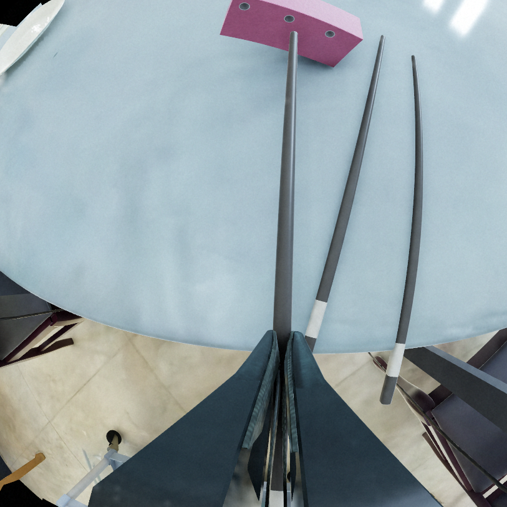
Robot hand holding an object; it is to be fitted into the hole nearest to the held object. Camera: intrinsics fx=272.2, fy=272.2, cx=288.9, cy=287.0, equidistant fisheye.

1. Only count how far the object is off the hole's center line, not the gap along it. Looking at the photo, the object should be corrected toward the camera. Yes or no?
No
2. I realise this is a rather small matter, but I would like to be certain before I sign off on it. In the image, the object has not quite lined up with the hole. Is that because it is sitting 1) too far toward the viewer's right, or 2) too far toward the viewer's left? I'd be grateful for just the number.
1
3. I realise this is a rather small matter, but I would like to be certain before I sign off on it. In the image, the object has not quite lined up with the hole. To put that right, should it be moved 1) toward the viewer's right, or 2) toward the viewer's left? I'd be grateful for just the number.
2
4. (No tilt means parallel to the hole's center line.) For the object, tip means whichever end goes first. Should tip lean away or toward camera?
toward
